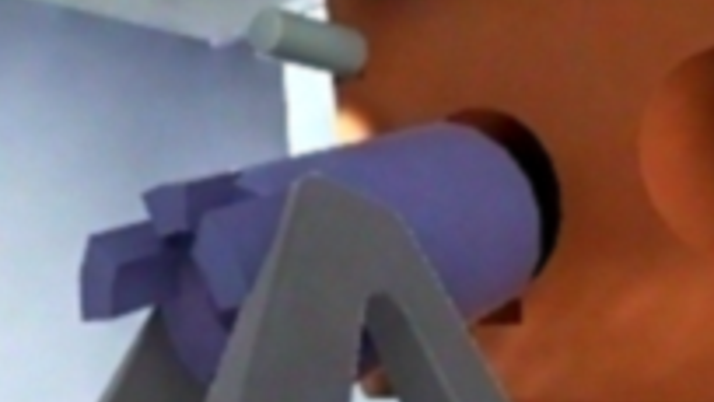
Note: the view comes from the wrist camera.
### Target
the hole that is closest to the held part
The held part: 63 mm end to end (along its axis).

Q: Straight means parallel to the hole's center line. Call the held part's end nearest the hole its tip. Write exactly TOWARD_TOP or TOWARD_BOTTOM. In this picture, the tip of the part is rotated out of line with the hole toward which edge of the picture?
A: TOWARD_TOP
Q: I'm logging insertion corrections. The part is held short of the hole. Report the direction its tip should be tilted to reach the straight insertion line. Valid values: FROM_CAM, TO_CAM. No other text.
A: TO_CAM
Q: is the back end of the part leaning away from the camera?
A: no
